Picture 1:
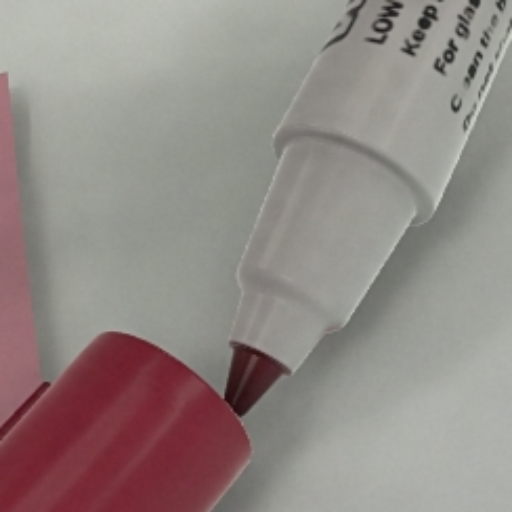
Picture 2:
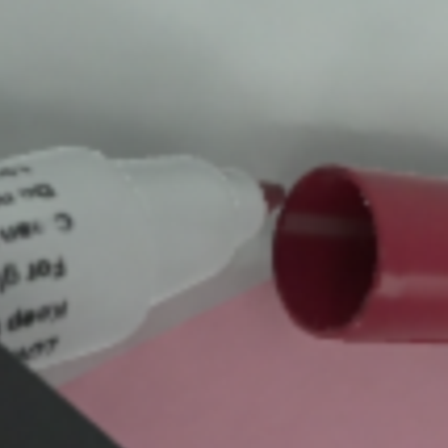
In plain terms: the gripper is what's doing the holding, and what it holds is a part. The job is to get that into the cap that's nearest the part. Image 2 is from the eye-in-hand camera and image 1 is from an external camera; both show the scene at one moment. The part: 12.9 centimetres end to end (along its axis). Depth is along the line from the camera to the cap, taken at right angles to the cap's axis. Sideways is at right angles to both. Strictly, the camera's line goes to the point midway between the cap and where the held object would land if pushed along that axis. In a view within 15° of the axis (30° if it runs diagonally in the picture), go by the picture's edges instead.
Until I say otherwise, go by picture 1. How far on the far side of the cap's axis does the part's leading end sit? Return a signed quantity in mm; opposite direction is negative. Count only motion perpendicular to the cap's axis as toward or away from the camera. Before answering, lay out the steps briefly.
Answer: Picture 1: leading end at x=227, y=421, cap at x=171, y=400
Picture 2: leading end at x=285, y=191, cap at x=324, y=251
Let g be the gap along the axis, d the offset away from picture 1's camera, and s the offset to the right in picture 1
s ≈ 4.6 mm
In picture 1 it looks 1.6 mm out along the axis: 0.93 g - 0.36 d + 0.01 s = 1.6
In picture 2 it looks 3.7 mm out along the axis: 0.77 g + 0.63 d - 0.12 s = 3.7
Solving: g = 2.9 mm, d = 3.2 mm
So: 3.2
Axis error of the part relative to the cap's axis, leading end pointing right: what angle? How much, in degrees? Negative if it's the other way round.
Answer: 11
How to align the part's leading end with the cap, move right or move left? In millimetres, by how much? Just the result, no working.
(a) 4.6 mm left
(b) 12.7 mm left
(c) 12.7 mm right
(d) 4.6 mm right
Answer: a
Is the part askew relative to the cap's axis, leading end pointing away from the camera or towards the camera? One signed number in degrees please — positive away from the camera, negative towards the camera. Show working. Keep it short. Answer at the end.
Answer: Leading end at x=227, y=421
30 mm back along its center line: x=372, y=137
If it were straight, that would be at x=400, y=198
The difference has a component of 42.1 px towards the camera
At about 6.39 px/mm, that's 42.1 / 6.39 = 6.6 mm
Its tail end leans asin(6.6 / 30) = 13° that way, so its leading end points away from the camera
So: 13
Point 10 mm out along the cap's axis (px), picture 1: x=241, y=316
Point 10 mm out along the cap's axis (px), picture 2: x=235, y=246
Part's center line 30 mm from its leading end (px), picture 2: x=41, y=258
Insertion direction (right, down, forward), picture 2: [0.80, 0.12, 0.59]
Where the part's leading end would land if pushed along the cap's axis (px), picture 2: x=310, y=193
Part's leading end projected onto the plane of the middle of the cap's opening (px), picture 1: x=207, y=446
